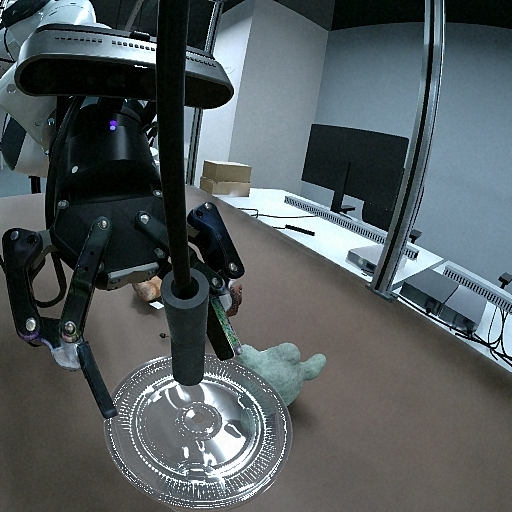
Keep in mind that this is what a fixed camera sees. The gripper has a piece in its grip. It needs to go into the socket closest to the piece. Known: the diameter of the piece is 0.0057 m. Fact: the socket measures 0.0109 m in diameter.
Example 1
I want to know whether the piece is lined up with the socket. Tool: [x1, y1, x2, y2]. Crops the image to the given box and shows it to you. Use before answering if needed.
[130, 210, 270, 350]
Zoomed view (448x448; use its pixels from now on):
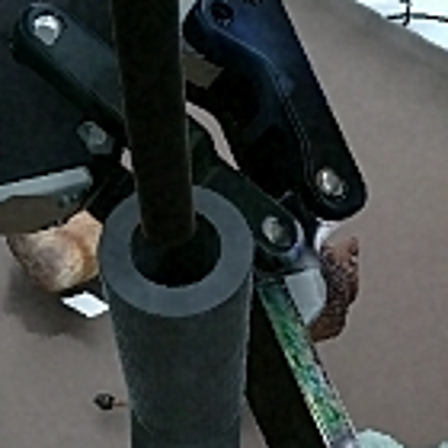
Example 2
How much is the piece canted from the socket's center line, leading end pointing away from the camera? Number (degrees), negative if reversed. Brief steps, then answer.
Leading end at (169, 226)
20 mm back along its center line: (152, 88)
If it were straight, that would be at (162, 99)
The difference has a component of 12.6 px away from the camera
At about 8.44 px/mm, that's 12.6 / 8.44 = 1.5 mm
Its tail end leans asin(1.5 / 20) = 4° that way, so its leading end points toward the camera
Answer: -4
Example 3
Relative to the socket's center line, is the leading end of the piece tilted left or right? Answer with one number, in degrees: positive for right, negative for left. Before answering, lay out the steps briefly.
Leading end at (169, 226)
20 mm back along its center line: (152, 88)
If it were straight, that would be at (162, 99)
The difference has a component of 9.7 px left
At about 11.24 px/mm, that's 9.7 / 11.24 = 0.9 mm
Its tail end leans asin(0.9 / 20) = 3° that way, so its leading end points right
Answer: 3
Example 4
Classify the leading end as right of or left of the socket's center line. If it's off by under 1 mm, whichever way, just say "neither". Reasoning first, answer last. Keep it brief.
Leading end at (169, 226), socket at (175, 246)
Gap along the axis ≈ 9.3 mm
Pushed straight in, it lands at (172, 270)
Its miss has a component of 4.5 px left
Scale that way ≈ 8.55 px/mm
Offset = 4.5 / 8.55 = 0.5 mm
Answer: neither
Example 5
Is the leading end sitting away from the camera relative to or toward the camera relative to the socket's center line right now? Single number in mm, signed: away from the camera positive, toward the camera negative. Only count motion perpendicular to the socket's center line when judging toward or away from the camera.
-3.2
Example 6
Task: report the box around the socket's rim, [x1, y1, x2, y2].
[129, 207, 221, 287]
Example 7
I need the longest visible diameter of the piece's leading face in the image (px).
54
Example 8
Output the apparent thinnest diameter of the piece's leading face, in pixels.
43
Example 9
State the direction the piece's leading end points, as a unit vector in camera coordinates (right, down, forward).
[-0.13, 0.68, 0.72]
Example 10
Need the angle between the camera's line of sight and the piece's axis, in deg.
38
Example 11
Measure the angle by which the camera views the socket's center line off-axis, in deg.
32
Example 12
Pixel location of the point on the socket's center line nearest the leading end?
(172, 200)
